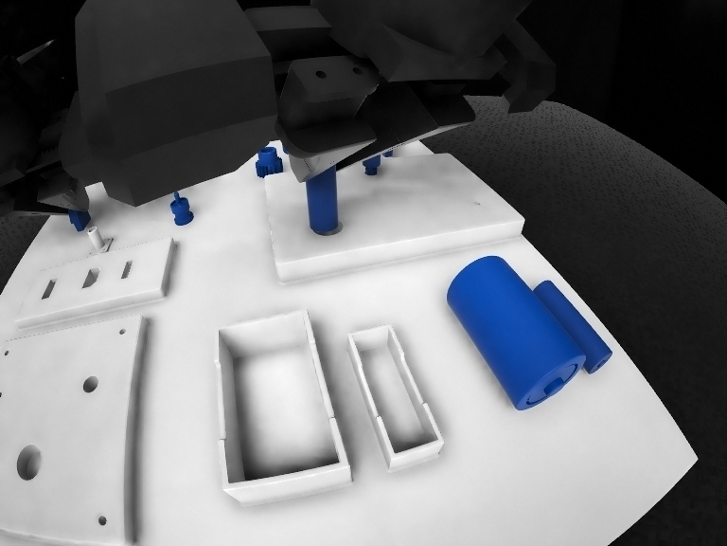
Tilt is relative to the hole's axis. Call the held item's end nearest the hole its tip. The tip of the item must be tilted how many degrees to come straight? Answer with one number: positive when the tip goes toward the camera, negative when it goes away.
-4.0°

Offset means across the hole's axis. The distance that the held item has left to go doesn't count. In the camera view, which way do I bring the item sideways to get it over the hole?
To the right

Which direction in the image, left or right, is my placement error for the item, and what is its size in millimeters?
Left, 2 mm
